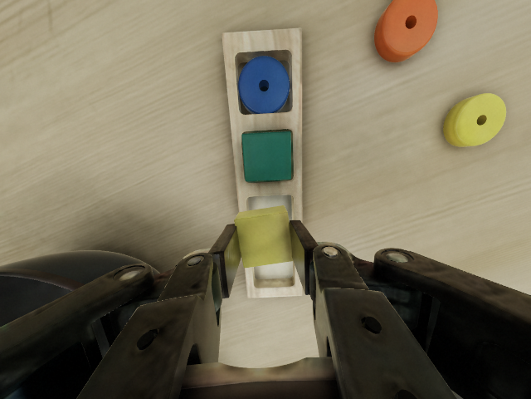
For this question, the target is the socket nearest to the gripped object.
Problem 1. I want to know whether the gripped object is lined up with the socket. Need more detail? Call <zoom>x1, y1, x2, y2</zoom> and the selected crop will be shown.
<zoom>200, 180, 310, 290</zoom>
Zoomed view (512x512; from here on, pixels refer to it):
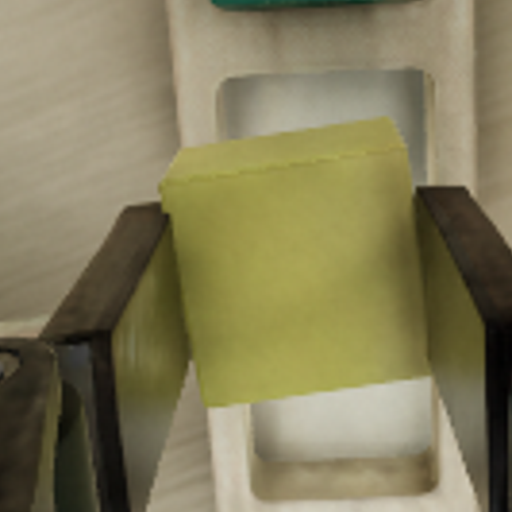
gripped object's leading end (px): (301, 233)
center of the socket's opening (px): (329, 175)
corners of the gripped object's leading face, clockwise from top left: (177, 146), (391, 113), (419, 315), (216, 345)
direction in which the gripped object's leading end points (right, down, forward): [0.00, -0.19, 0.98]
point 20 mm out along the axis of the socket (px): (333, 218)
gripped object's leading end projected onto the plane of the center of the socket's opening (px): (302, 174)
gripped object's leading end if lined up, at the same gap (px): (334, 234)
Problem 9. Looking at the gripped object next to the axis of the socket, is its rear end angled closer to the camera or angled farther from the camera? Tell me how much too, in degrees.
closer, 2 deg
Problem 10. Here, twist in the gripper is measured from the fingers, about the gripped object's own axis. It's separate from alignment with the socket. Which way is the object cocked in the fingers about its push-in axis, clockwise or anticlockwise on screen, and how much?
anticlockwise, 5°
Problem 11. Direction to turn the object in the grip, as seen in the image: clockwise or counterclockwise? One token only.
clockwise
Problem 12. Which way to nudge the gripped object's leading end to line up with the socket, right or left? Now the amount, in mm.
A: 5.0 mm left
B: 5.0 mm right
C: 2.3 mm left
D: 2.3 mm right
B
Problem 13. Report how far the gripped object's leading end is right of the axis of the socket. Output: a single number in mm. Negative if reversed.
-5.0
